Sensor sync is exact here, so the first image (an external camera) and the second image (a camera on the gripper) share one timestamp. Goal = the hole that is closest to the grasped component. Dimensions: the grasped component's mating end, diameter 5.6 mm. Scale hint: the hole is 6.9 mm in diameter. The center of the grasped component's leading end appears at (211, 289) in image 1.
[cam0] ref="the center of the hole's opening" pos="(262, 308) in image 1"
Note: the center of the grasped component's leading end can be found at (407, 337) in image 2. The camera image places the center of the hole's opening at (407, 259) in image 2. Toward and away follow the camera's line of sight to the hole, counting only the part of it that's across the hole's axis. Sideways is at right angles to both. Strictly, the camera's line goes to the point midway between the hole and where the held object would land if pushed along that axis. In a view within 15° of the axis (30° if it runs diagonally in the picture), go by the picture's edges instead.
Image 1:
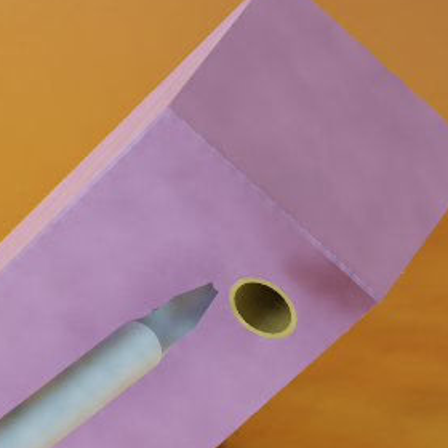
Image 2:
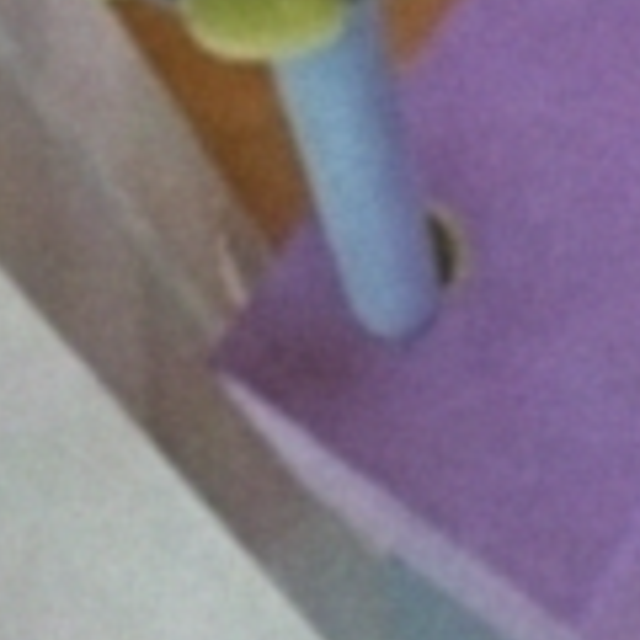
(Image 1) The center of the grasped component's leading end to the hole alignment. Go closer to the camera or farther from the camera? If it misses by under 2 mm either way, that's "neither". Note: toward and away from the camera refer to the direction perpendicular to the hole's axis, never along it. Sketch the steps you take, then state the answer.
Image 1: leading end at (211, 289), hole at (262, 308)
Image 2: leading end at (407, 337), hole at (407, 259)
Let g be the gap along the axis, d the offset away from image 1's camera, and s the offset to the right in image 1
s ≈ -5.6 mm
In image 1 it looks 1.6 mm out along the axis: 0.73 g + 0.68 d = 1.6
In image 2 it looks -2.5 mm across the axis (right is positive): 0.86 d - 0.5 s = -2.5
Solving: g = 7.9 mm, d = -6.2 mm
Final answer: Farther

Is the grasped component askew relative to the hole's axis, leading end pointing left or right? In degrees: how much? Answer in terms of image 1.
Right, 11 degrees
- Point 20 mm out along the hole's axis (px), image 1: (180, 418)
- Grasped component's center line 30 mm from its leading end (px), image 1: (43, 418)
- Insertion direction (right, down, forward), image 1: [0.45, -0.58, 0.68]
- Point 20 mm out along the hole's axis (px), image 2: (336, 141)
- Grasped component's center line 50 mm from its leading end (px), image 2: (340, 91)
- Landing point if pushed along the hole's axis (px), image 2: (434, 380)
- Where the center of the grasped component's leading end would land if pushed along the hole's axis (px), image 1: (244, 245)
